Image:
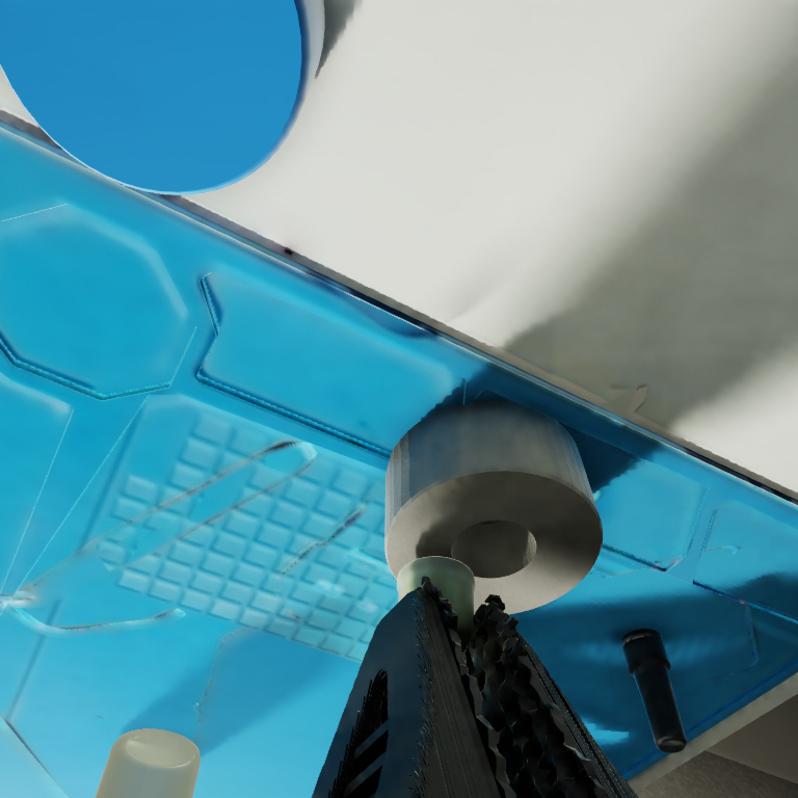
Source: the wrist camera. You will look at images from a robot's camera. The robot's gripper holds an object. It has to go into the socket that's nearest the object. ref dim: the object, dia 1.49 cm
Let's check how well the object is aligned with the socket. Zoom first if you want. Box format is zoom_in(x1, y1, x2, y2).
zoom_in(290, 390, 660, 760)
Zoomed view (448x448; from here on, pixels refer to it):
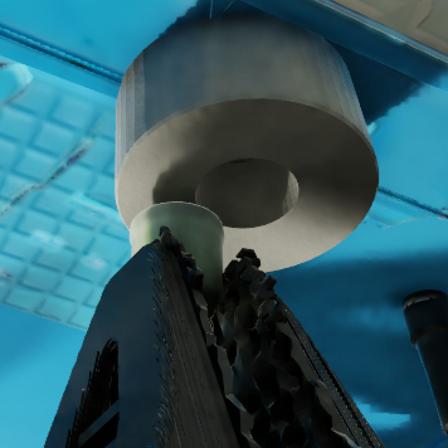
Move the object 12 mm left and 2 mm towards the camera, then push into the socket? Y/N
No. That move goes the wrong way. Tilt the object's back end 3° right and 3° towards the camera, pivoting on its leading end. Move the object 12 mm right and 2 mm towards the camera. Then push it straight in.
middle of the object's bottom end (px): (176, 231)
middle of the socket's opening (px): (246, 194)
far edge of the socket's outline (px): (248, 228)
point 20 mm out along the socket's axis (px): (263, 304)
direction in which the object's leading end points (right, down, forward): [0.03, -0.64, 0.77]
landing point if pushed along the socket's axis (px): (175, 208)
